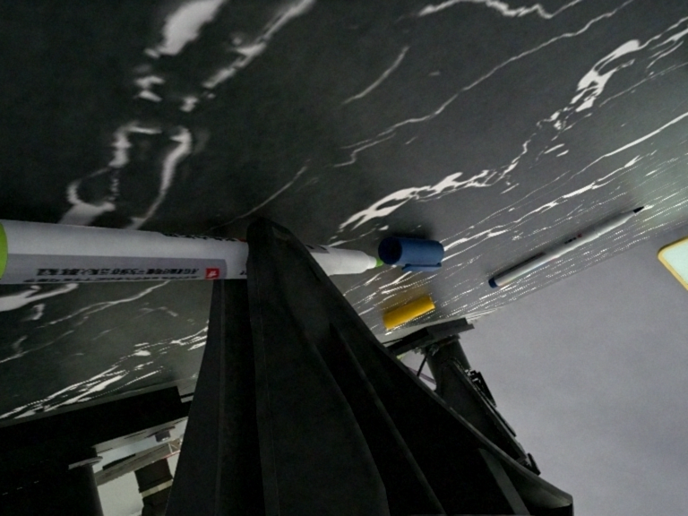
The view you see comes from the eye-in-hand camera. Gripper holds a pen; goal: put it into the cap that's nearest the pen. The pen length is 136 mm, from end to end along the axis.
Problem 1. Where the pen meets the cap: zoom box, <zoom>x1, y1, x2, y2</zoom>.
<zoom>320, 210, 420, 310</zoom>
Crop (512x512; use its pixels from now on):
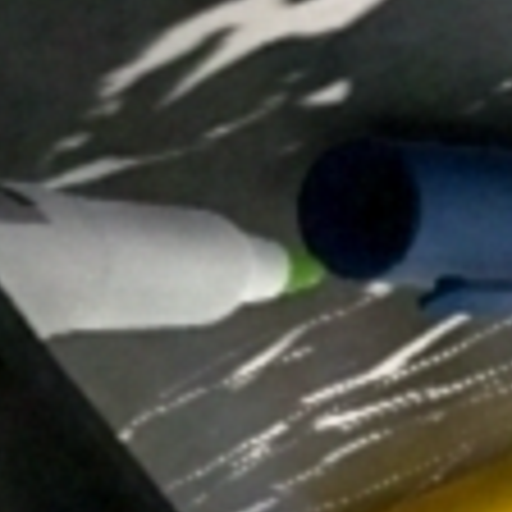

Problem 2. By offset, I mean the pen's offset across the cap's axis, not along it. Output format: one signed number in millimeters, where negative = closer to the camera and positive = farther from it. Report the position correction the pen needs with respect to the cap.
-2.0

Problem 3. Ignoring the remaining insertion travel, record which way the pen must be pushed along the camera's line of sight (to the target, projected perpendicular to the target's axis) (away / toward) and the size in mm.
Toward, 2.0 mm

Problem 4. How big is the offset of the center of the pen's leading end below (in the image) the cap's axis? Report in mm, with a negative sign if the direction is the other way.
4.6

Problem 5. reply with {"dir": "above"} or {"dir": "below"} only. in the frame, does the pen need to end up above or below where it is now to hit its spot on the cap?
{"dir": "above"}

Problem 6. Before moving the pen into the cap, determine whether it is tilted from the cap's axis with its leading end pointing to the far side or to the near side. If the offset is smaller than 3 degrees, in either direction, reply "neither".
neither
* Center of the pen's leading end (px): (317, 270)
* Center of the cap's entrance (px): (357, 210)
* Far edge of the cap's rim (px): (303, 208)
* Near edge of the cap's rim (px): (413, 211)
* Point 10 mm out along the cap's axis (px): (291, 206)
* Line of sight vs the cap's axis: 28 degrees
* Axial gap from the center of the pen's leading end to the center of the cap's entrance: 2.2 mm
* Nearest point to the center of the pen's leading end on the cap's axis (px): (343, 209)
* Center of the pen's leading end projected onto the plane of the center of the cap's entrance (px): (332, 270)
